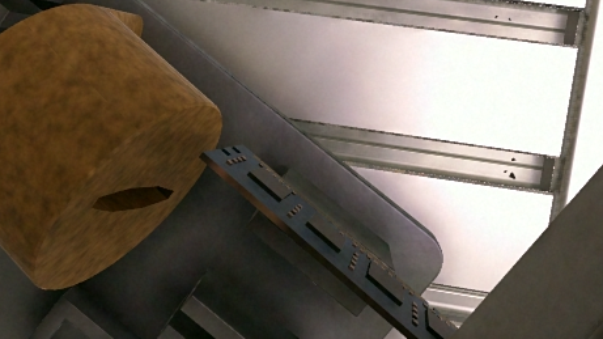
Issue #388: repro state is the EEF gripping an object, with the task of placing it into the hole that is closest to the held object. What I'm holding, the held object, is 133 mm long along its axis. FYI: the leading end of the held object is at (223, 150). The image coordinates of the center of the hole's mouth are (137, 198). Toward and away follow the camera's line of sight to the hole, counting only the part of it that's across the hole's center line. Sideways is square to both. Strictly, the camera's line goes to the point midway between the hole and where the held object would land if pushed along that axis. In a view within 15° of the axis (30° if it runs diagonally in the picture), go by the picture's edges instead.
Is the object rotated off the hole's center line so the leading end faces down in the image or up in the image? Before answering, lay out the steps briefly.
Leading end at (223, 150)
50 mm back along its center line: (412, 313)
If it were straight, that would be at (411, 321)
The difference has a component of 9.2 px up in the image
At about 5.22 px/mm, that's 9.2 / 5.22 = 1.8 mm
Its tail end leans asin(1.8 / 50) = 2° that way, so its leading end points down in the image
So: down
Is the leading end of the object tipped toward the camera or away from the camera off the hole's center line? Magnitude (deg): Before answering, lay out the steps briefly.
If it were straight, the object would be seen about 73° from end-on
It's seen about 80° from end-on
Its tail end leans 80 - 73 = 7° away from the camera, so its leading end points toward the camera
So: toward, 7°
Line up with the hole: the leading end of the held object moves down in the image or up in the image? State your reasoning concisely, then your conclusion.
Leading end at (223, 150), hole at (137, 198)
Gap along the axis ≈ 8.9 mm
Pushed straight in, it lands at (193, 123)
Its miss has a component of 93.4 px up in the image
Scale that way ≈ 4.71 px/mm
Offset = 93.4 / 4.71 = 19.8 mm
So: down
